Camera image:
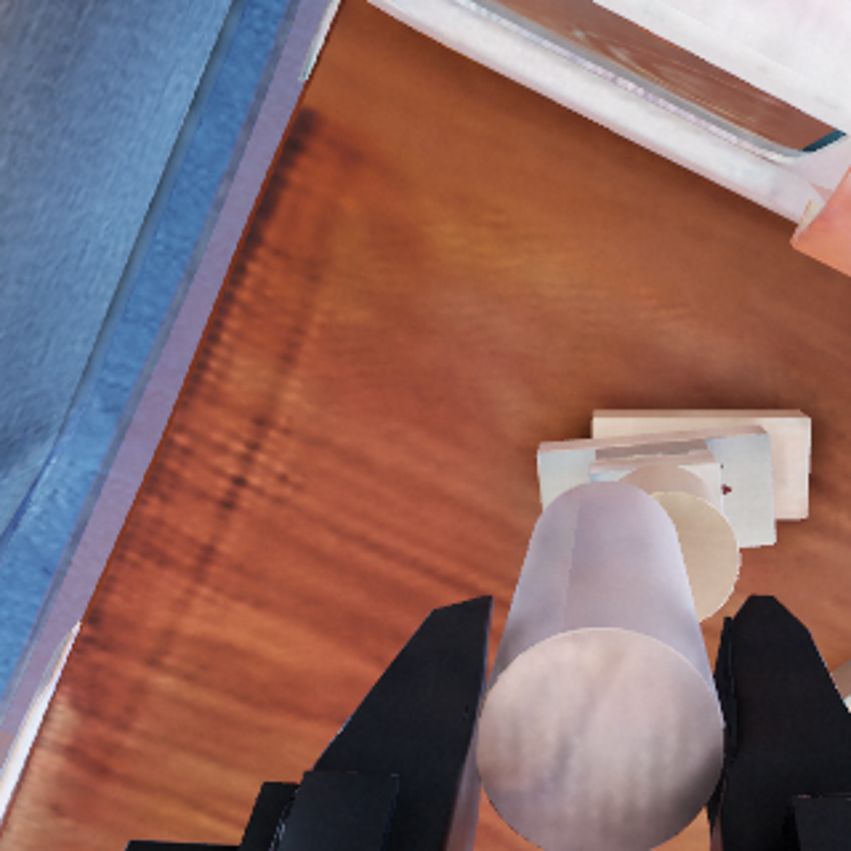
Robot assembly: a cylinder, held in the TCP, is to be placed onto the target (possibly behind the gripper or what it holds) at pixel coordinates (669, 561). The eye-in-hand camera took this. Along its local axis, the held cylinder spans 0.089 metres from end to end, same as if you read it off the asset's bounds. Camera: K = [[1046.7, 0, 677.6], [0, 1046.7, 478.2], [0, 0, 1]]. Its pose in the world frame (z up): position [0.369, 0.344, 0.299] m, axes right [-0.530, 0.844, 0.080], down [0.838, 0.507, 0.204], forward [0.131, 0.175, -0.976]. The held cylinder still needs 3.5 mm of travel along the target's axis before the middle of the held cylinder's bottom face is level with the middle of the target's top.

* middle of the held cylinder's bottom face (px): [604, 552]
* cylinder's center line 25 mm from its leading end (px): [604, 589]
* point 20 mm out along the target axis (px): [676, 591]
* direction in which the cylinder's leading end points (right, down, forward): [-0.06, -0.19, 0.98]
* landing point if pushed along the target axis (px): [604, 547]
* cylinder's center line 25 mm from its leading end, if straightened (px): [606, 590]

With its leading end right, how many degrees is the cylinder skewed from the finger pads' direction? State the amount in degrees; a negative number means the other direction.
1

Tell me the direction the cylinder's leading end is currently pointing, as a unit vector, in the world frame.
[0.00, 0.02, -1.00]

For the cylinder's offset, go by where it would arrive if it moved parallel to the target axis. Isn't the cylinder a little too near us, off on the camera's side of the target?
Yes

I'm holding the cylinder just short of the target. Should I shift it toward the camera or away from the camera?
I should shift it away from the camera.

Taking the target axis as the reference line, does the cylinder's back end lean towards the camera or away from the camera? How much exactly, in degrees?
1 deg towards

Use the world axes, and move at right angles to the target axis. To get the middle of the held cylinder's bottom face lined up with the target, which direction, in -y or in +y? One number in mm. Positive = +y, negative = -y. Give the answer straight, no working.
13

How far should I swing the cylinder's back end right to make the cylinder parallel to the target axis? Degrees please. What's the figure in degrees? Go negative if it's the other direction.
1

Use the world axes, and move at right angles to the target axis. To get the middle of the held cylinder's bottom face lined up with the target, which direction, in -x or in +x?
-x

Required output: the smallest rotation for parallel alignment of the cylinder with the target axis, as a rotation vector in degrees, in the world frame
[-1, 0, 0]

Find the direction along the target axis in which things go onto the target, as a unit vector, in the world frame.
[0.00, 0.00, -1.00]
